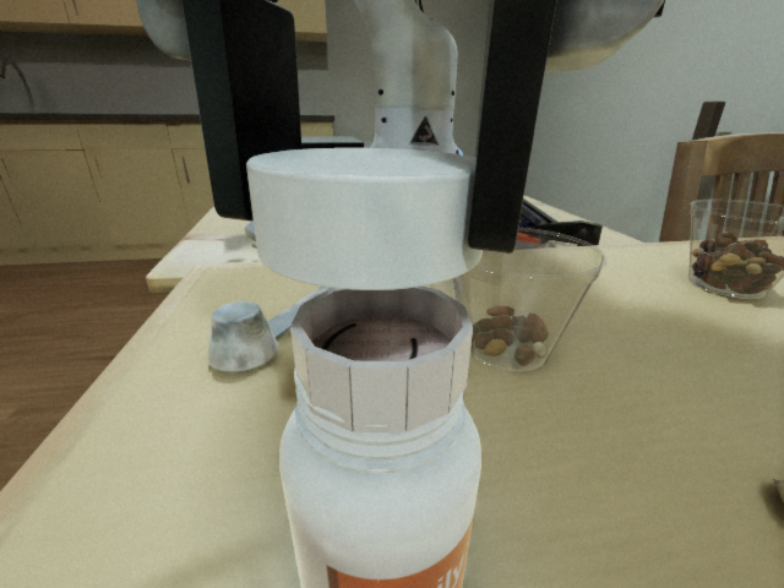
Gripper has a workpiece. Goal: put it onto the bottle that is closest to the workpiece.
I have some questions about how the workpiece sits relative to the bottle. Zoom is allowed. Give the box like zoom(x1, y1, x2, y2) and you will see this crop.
zoom(210, 100, 540, 430)
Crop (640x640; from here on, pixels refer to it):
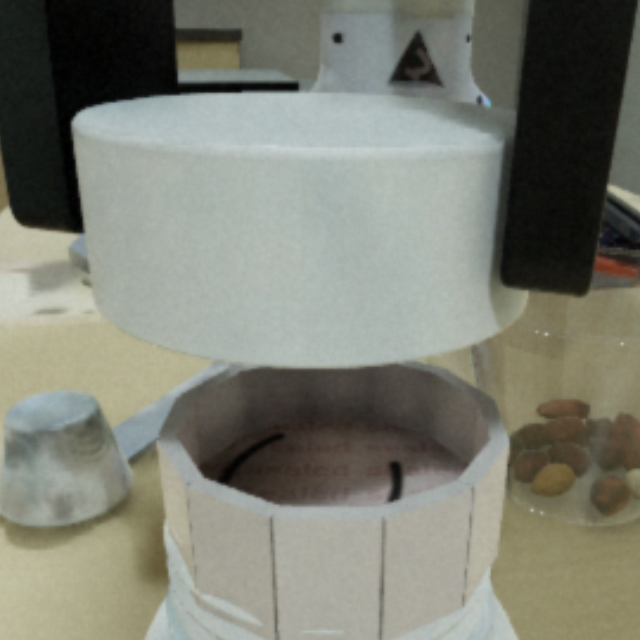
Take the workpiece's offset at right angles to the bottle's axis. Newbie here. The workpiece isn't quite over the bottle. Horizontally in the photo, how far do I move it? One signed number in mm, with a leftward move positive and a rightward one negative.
-2.1 mm
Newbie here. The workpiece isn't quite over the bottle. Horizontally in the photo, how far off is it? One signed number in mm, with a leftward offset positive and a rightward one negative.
+2.1 mm
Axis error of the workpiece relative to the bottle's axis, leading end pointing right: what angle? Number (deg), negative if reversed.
-1
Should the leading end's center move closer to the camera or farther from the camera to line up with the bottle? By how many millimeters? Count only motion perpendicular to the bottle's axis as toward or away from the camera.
2.7 mm closer
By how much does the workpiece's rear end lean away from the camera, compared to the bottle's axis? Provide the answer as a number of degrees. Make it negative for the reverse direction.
-1
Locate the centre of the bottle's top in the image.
(335, 417)
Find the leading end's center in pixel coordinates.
(313, 280)
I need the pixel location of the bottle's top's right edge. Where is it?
(506, 414)
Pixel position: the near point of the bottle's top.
(338, 522)
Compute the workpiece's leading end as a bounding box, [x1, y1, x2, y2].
[93, 227, 527, 371]
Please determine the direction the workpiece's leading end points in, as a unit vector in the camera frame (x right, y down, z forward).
[-0.02, 0.90, 0.43]
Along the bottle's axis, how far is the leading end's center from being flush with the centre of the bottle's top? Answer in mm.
14.9 mm
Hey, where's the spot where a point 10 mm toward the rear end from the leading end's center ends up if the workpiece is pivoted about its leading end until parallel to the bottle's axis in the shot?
(311, 184)
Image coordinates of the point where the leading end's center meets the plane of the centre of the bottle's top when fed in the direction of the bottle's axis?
(315, 406)
